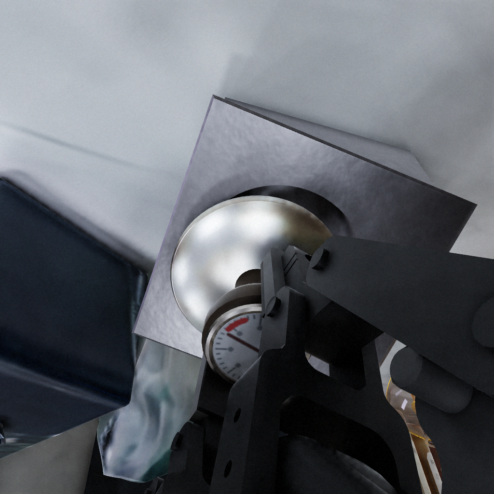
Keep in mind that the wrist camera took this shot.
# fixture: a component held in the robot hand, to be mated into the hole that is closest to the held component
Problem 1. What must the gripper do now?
Tilt the component's rear end 3° left and 6° towards the camera, pivoting on its leading end. Shift the component 9 mm right. Then push it straight in.
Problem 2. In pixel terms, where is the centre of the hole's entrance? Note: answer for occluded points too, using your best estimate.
(276, 270)
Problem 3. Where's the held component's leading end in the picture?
(256, 278)
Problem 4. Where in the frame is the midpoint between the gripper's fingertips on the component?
(261, 319)
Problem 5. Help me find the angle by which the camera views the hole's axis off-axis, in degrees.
21
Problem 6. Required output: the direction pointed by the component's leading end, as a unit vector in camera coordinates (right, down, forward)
[0.02, -0.40, 0.91]
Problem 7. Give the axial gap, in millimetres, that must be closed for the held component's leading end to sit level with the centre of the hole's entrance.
9 mm
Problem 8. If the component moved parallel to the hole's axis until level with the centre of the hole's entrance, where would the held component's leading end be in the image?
(257, 270)
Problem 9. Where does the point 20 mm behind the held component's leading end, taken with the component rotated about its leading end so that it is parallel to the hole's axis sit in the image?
(254, 298)
